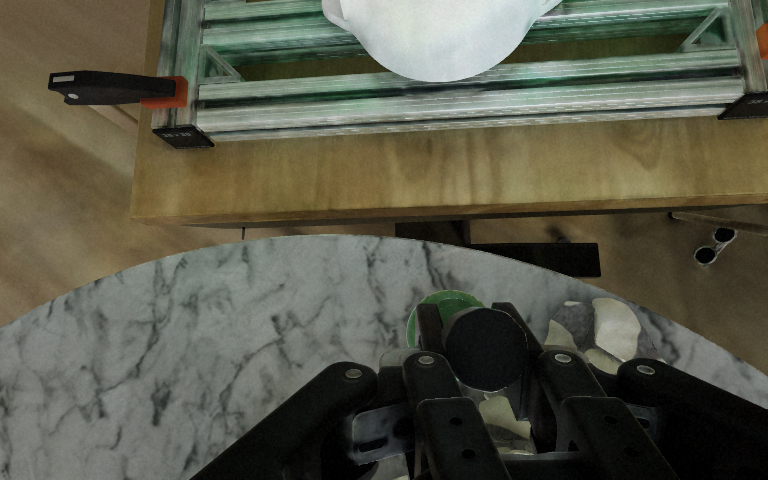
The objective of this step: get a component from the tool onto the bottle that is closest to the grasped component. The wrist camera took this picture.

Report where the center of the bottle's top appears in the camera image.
(454, 332)
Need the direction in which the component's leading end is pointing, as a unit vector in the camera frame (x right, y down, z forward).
[0.01, 0.11, 0.99]
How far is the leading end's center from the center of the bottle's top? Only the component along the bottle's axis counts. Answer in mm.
Can't tell exactly when looking along the axis: about 17 to 36 mm. A look from the side would help.
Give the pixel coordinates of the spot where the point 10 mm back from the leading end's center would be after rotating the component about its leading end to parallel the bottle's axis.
(478, 345)
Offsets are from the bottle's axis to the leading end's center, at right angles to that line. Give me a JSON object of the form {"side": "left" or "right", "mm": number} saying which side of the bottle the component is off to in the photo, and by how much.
{"side": "right", "mm": 6}
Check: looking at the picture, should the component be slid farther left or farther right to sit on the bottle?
Farther left
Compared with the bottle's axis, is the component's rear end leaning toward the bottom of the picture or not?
Yes
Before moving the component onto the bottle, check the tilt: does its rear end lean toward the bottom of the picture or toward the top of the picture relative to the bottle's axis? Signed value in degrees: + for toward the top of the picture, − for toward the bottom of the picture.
-5.1
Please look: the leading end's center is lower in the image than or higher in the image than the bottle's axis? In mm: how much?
4 mm lower
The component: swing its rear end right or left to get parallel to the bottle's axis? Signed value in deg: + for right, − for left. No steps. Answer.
-6.6
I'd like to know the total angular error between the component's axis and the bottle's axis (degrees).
8.4
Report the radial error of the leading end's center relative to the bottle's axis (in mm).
7
